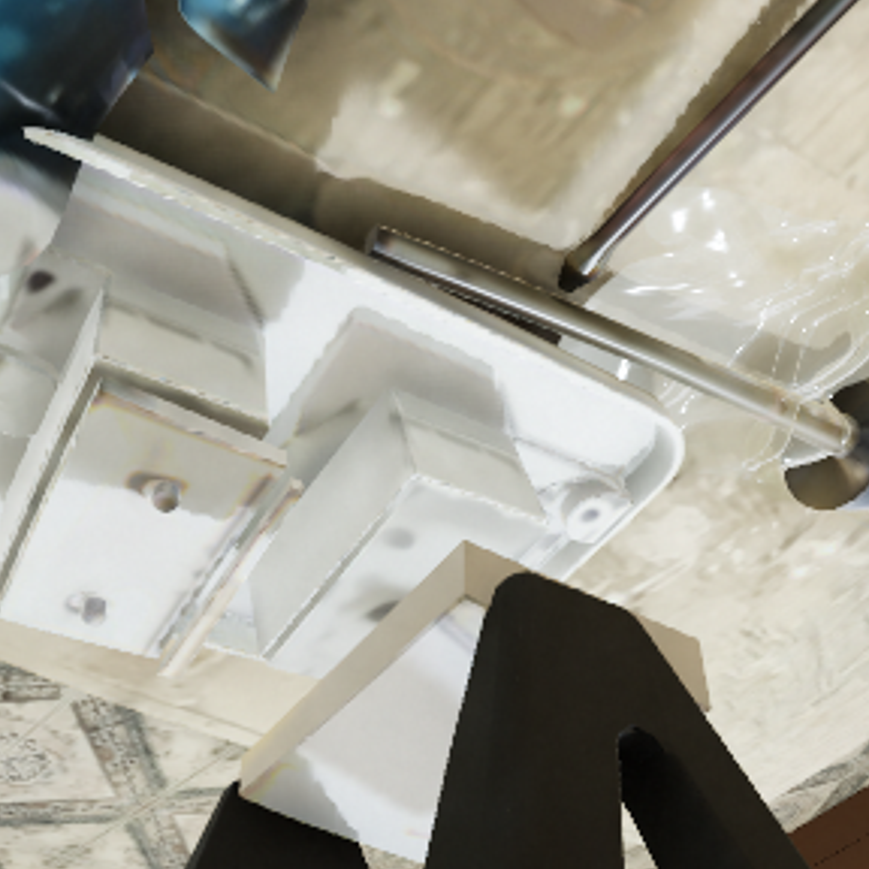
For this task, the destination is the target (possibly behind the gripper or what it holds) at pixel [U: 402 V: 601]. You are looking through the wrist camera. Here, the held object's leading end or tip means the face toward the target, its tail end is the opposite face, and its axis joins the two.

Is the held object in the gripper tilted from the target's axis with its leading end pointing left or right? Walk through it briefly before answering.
Leading end at (450, 708)
10 mm back along its center line: (449, 796)
If it were straight, that would be at (470, 794)
The difference has a component of 21.7 px left
At about 10.38 px/mm, that's 21.7 / 10.38 = 2.1 mm
Its tail end leans asin(2.1 / 10) = 12° that way, so its leading end points right
Final answer: right

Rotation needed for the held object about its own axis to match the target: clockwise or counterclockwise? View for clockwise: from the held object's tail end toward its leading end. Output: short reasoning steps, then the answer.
Across its leading end, its midline runs from (328, 667) to (558, 742)
Matched to the target, that would run from (331, 664) to (554, 745)
So it's rolled about 3° counterclockwise
Final answer: clockwise

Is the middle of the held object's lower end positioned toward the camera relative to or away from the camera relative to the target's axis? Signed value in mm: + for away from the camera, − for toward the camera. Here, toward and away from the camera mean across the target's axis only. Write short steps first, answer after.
Leading end at (450, 708), target at (402, 601)
Gap along the axis ≈ 35.4 mm
Pushed straight on, it lands at (395, 472)
Its miss has a component of 126.7 px toward the camera
Scale that way ≈ 4.79 px/mm
Offset = 126.7 / 4.79 = 26.5 mm
Final answer: -26.5

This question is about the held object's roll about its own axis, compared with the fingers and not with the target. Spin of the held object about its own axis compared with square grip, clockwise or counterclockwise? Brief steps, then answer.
Across its leading end, its midline runs from (328, 667) to (558, 742)
Square in the fingers, that would run from (335, 661) to (550, 747)
So it's rolled about 6° counterclockwise
Final answer: counterclockwise

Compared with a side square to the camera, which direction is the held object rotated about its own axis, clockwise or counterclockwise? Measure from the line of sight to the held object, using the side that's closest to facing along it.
clockwise

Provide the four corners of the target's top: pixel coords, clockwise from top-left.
(423, 474), (557, 522), (387, 696), (263, 669)

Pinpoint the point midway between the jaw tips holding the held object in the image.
(401, 708)

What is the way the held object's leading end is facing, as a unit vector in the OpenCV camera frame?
[0.00, -0.67, 0.74]

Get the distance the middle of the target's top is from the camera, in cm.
13.8 cm

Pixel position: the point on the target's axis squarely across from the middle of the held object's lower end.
(449, 815)
